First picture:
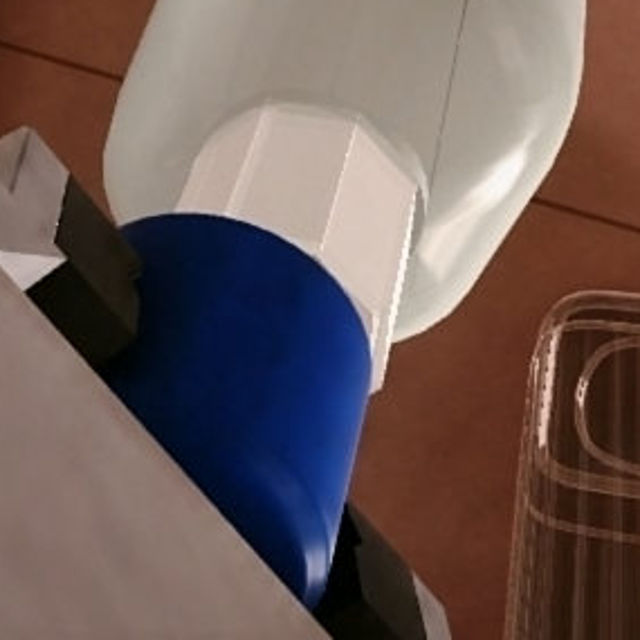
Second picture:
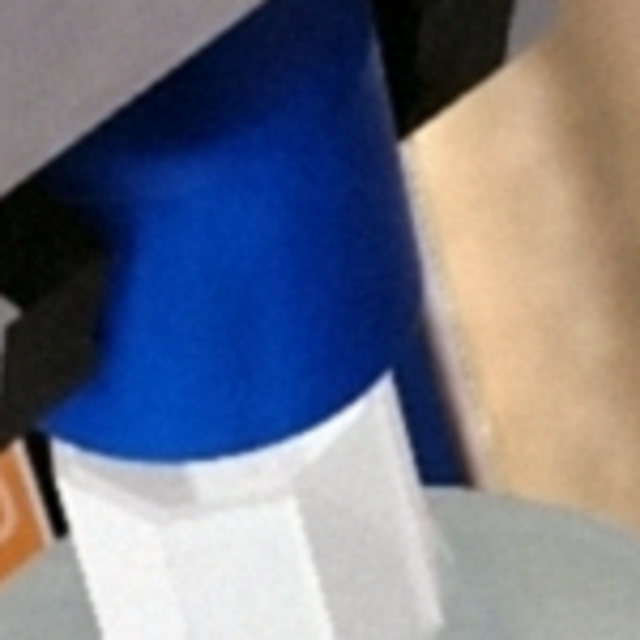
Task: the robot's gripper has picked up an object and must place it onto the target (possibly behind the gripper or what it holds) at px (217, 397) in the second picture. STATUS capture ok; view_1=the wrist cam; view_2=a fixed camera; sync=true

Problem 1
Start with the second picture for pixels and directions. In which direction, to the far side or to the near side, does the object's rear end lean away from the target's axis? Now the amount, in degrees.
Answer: 0°
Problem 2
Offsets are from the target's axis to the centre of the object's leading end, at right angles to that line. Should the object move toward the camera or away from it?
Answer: toward
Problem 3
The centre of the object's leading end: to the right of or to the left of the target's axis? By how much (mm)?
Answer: Right, 1 mm
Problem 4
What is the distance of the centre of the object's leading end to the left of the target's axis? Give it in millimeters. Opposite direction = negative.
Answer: -1
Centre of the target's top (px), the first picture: (265,329)
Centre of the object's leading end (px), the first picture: (213,342)
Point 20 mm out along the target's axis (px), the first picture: (214,491)
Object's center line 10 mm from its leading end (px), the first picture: (185,417)
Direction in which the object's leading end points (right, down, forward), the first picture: [0.26, -0.49, 0.83]
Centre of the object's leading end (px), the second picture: (207,318)
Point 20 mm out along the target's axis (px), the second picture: (152,170)
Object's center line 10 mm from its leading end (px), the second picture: (181,204)
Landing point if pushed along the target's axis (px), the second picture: (217,355)
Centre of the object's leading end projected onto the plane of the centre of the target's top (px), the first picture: (221,319)
